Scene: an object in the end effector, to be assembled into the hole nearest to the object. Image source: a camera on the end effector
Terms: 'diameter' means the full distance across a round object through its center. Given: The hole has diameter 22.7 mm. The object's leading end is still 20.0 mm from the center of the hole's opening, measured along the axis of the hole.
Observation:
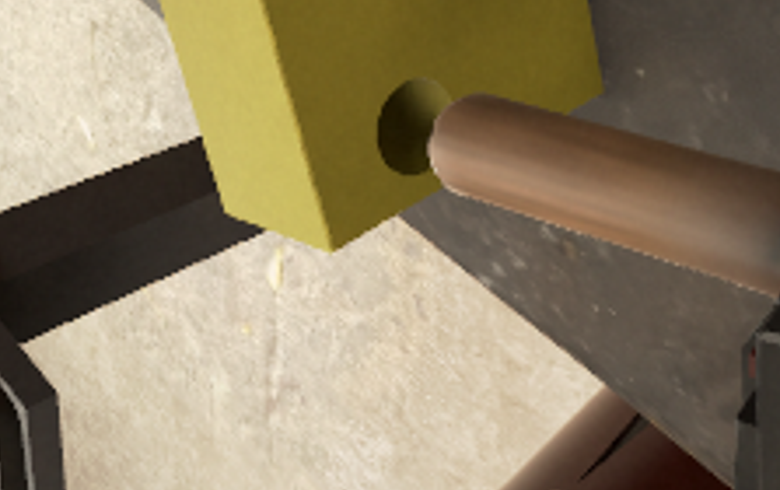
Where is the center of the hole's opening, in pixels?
(417, 127)
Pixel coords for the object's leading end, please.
(456, 138)
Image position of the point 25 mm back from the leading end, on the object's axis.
(543, 164)
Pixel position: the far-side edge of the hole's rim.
(453, 135)
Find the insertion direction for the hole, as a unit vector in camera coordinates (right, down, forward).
[-0.75, -0.10, 0.66]
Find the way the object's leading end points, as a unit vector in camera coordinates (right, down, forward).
[-0.79, -0.16, 0.60]
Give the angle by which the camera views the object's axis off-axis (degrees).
47
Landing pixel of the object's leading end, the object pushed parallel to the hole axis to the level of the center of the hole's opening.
(398, 124)
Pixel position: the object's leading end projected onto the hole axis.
(475, 141)
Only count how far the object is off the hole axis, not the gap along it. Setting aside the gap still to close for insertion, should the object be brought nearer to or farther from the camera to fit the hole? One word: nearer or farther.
farther
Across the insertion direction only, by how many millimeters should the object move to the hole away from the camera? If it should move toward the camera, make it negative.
+5 mm
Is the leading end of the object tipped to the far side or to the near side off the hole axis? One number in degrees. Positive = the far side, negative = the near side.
-5
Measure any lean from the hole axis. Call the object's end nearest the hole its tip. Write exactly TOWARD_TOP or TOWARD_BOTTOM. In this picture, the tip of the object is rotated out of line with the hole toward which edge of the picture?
TOWARD_TOP
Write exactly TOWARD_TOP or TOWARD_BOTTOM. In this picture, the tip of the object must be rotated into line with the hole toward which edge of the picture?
TOWARD_BOTTOM
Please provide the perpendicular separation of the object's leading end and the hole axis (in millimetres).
5
